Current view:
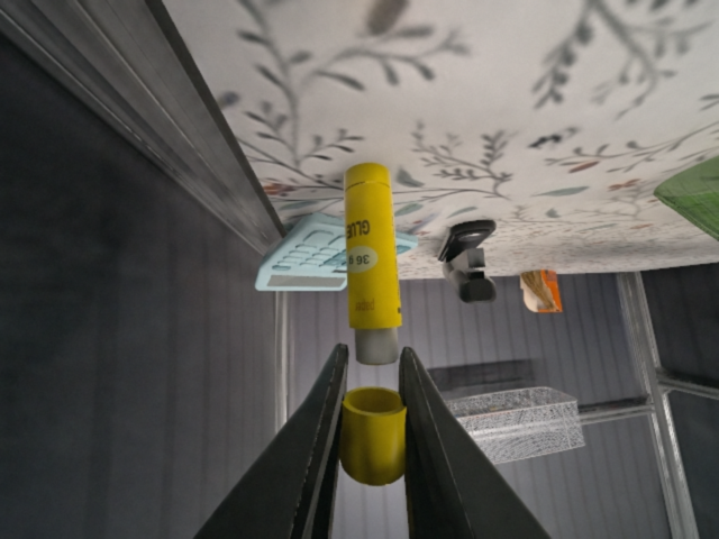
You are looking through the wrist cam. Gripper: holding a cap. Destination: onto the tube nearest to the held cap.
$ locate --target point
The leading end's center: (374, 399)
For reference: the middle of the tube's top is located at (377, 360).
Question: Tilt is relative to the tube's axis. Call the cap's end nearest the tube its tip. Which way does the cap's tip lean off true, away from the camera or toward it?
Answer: Toward

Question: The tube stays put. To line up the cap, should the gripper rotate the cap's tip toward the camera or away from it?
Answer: Rotate the tip 2° away from the camera.

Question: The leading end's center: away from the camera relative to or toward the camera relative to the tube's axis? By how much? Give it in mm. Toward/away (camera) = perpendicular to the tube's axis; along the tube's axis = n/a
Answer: 12.5 mm toward

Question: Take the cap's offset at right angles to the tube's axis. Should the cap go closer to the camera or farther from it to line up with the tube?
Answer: Farther
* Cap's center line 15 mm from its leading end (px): (373, 440)
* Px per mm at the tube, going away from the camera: 0.5
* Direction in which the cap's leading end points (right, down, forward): [0.02, -0.99, 0.11]
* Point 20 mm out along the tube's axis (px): (380, 407)
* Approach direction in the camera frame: [-0.05, -0.99, 0.15]
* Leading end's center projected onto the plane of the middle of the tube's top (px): (372, 368)
